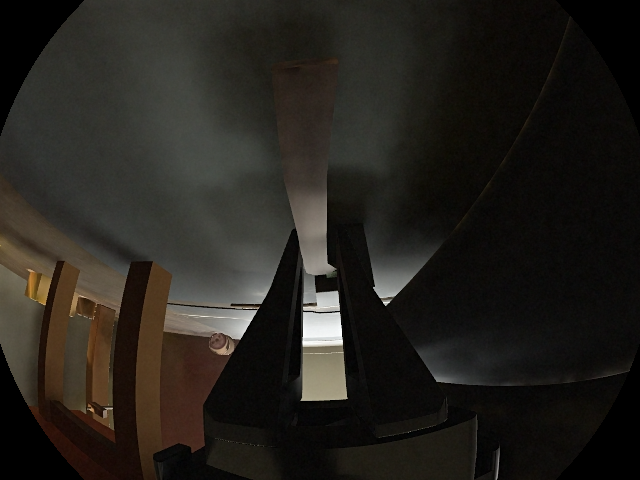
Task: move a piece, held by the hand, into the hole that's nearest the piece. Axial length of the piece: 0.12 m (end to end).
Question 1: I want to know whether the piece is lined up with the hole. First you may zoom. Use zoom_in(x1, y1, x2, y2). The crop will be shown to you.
zoom_in(250, 190, 350, 290)
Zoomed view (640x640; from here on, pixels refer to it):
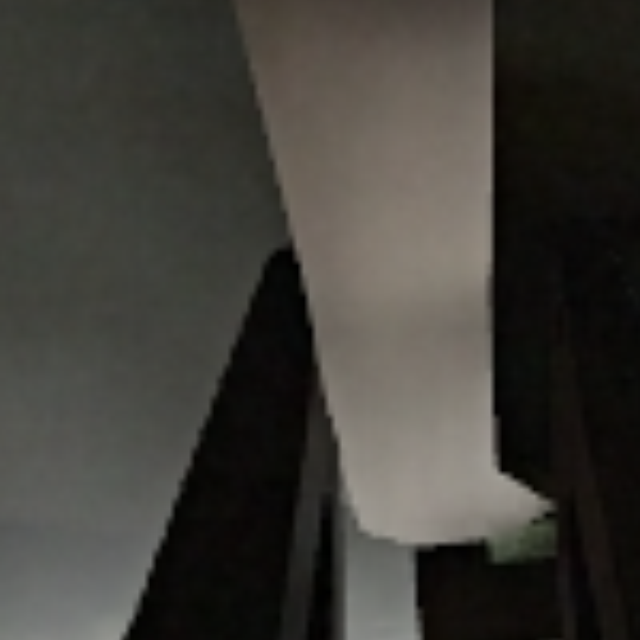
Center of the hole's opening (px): (580, 535)
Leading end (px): (454, 530)
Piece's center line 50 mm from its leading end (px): (452, 331)
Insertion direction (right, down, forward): [0.02, 0.49, 0.87]
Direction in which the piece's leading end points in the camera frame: [0.01, 0.38, 0.93]
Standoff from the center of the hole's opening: 6.6 mm
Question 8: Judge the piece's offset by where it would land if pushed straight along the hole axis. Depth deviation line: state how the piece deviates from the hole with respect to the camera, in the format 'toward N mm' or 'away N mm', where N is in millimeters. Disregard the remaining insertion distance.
toward 2.9 mm
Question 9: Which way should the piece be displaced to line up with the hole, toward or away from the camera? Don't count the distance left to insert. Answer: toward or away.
away
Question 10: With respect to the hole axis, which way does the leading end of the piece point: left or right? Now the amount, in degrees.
Left, 1 degree
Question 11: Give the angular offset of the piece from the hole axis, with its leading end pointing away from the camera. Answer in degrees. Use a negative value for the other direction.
7
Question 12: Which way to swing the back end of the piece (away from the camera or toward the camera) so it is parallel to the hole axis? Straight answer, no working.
Away
